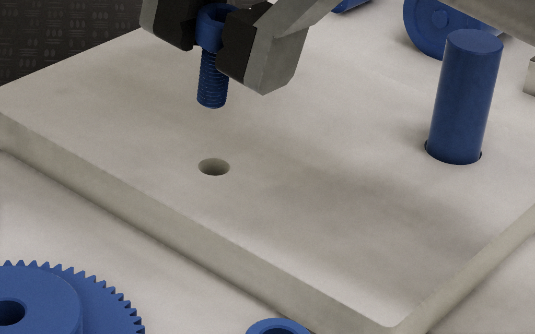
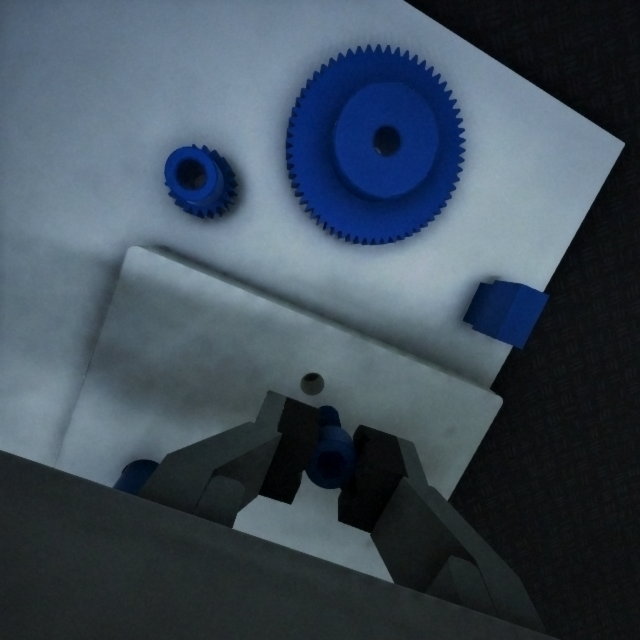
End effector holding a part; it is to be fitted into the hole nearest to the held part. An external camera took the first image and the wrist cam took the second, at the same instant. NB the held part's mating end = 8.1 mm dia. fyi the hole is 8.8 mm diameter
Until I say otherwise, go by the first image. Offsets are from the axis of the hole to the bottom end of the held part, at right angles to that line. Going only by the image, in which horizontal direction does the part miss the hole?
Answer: Leftward
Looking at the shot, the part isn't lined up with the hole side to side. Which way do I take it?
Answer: Right
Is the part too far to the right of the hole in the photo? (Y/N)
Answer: N
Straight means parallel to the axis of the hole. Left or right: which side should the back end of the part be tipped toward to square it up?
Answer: Left
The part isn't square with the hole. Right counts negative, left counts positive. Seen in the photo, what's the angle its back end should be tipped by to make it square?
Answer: 3°
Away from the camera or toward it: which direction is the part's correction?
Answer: Toward the camera.
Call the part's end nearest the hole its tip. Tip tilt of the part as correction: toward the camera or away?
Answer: As correction, the tip should be tilted 7° toward the camera.
